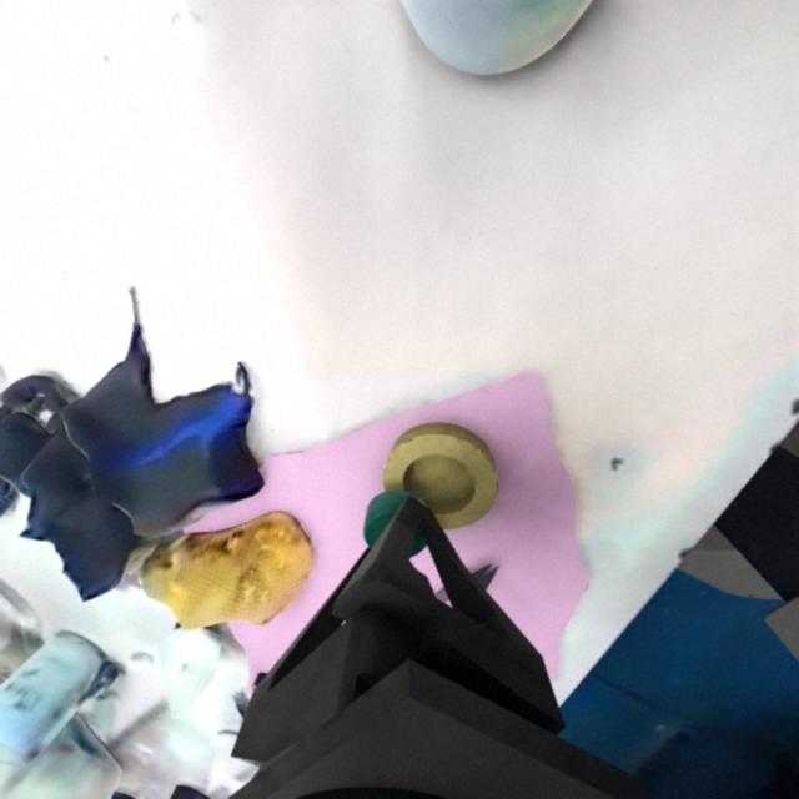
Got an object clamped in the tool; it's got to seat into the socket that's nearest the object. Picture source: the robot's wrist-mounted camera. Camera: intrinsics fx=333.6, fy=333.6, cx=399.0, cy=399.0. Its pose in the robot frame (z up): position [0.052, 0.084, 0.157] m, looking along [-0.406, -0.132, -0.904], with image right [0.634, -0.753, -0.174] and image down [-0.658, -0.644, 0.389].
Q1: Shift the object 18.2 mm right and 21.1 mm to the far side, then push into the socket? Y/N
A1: No. That move goes the wrong way. Tilt the object's tail end 8 degrees left, pivoting on its leading end. Move the object 18.2 mm right and 21.1 mm to the near side. Then push it straight in.
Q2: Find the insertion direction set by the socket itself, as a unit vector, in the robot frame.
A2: [0.00, 0.00, -1.00]
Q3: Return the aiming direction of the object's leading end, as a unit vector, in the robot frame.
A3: [-0.08, 0.12, -0.99]
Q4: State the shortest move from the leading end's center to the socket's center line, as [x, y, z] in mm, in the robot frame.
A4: [27.6, -3.8, 0.0]
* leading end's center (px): (397, 515)
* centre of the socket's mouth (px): (438, 485)
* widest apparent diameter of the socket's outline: 74 px
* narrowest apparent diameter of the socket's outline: 59 px
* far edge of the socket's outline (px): (432, 513)
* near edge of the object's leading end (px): (401, 490)
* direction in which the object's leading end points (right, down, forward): [0.03, -0.41, 0.91]
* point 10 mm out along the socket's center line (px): (437, 498)
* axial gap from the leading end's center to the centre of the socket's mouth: 4.7 mm
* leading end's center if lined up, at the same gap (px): (437, 491)
